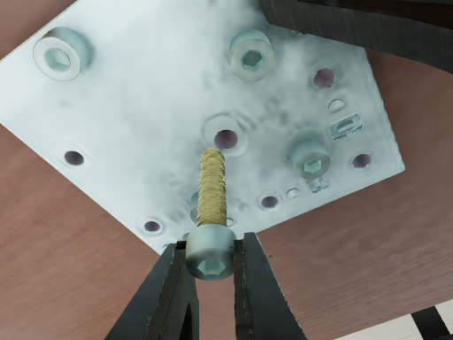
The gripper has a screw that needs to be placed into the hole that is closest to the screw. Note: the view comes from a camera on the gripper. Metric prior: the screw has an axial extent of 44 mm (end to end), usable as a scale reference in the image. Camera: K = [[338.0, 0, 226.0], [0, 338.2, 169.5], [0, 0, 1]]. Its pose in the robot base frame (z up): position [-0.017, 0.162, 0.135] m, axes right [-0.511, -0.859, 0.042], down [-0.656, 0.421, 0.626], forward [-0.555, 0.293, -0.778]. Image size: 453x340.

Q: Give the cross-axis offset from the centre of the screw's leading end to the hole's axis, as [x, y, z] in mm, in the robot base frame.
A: [-3.0, -3.8, 0.0]
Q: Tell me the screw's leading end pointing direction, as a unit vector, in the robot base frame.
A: [-0.01, -0.01, -1.00]
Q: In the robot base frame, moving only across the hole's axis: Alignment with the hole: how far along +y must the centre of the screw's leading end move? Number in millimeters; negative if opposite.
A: -3.8
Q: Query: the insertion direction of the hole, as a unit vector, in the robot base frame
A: [0.00, 0.00, -1.00]
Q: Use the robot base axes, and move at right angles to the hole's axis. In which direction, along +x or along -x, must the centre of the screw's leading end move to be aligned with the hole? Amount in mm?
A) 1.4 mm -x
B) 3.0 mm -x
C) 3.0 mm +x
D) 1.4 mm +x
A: B
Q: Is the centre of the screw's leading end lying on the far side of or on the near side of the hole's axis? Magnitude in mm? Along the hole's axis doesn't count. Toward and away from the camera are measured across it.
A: near side, 0.7 mm
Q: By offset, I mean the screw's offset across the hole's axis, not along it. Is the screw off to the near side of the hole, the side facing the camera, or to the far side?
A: near
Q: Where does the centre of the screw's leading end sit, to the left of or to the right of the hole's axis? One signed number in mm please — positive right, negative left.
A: -4.8
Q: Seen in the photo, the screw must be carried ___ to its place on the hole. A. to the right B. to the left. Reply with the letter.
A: A
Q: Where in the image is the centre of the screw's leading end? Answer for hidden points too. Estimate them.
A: (213, 154)
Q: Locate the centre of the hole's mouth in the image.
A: (226, 140)
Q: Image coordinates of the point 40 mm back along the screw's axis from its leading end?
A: (212, 254)
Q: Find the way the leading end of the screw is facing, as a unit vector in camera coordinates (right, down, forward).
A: [-0.03, -0.63, 0.78]
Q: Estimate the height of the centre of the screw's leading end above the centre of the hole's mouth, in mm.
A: 9.5 mm
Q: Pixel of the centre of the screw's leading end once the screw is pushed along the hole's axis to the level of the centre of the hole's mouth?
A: (212, 138)
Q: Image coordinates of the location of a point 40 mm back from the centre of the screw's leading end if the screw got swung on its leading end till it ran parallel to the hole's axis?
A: (214, 254)
